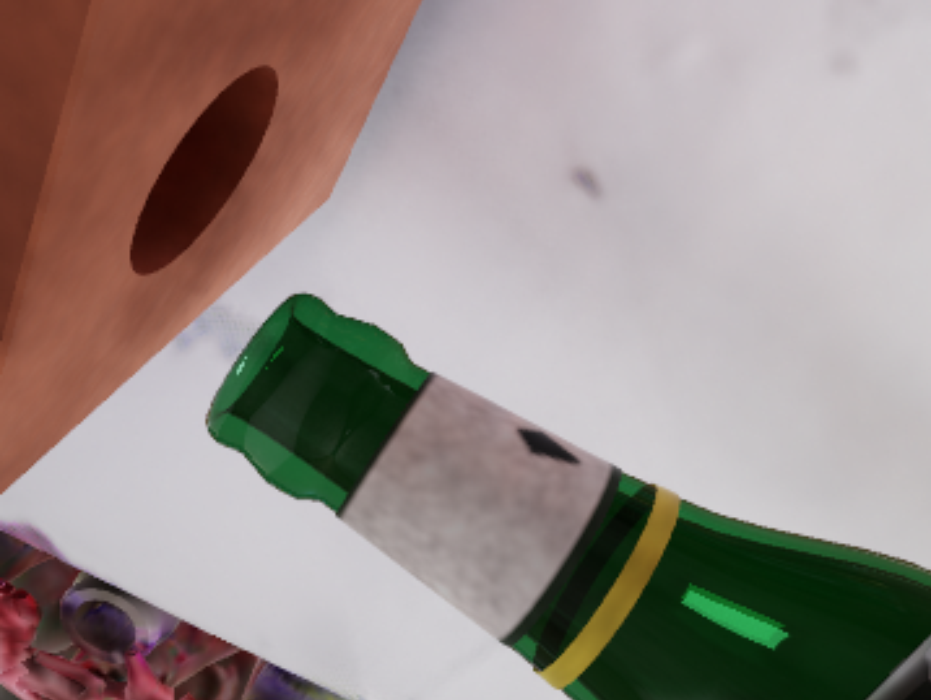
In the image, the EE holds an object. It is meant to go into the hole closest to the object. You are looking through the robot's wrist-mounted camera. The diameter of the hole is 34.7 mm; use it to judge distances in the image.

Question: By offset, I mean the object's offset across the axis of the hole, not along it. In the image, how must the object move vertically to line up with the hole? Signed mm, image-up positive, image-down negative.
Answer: +19 mm
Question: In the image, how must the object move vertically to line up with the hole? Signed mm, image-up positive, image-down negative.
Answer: +19 mm
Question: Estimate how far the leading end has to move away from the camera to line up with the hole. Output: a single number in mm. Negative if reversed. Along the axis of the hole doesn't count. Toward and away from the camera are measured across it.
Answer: -9
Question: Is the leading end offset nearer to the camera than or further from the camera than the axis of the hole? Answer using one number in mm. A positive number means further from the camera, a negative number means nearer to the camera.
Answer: 9
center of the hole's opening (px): (207,172)
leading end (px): (253,359)
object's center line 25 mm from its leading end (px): (395,450)
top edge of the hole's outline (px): (275,71)
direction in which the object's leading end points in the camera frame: [-0.82, -0.54, -0.18]
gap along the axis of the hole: 18 mm
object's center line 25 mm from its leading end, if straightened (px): (396,449)
